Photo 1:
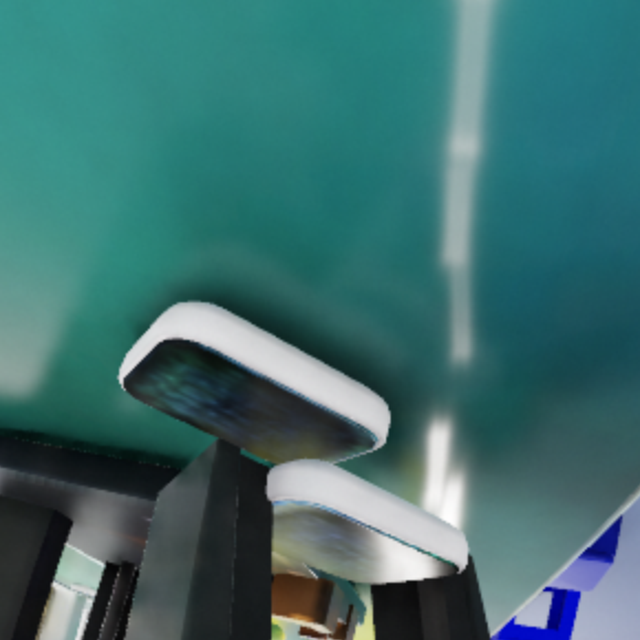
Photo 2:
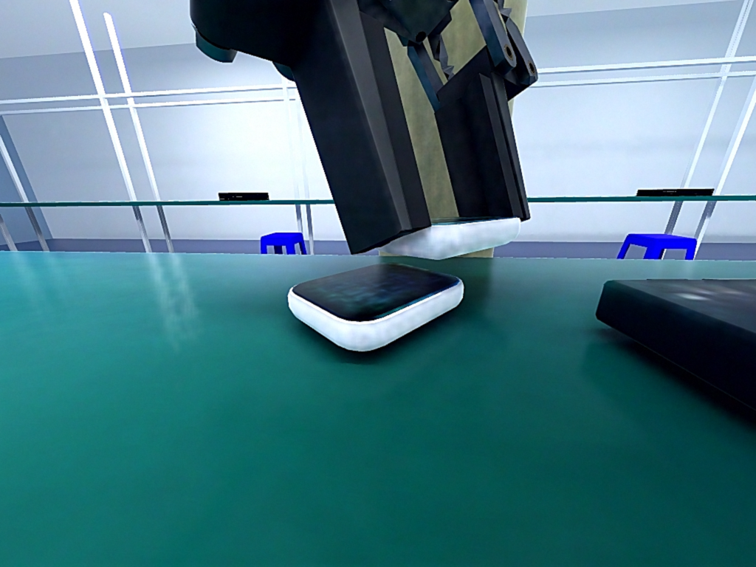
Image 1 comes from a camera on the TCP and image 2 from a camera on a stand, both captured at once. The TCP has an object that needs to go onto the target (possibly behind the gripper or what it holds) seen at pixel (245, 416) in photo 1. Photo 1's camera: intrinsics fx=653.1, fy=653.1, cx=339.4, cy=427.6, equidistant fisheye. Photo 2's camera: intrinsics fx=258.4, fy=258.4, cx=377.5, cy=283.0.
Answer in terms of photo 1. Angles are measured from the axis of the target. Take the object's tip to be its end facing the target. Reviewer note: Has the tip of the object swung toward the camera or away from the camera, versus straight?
The tip has swung 3° away from the camera.
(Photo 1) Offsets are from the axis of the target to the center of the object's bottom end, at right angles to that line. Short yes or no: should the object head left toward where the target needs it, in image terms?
Yes
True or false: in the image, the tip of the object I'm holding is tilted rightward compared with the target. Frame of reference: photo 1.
False
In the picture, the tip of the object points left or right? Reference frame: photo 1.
left
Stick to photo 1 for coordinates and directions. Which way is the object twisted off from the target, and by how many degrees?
Clockwise, 5°
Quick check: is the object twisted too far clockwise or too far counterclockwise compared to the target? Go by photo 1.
clockwise
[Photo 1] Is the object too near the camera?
No
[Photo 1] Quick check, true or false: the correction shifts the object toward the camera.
True
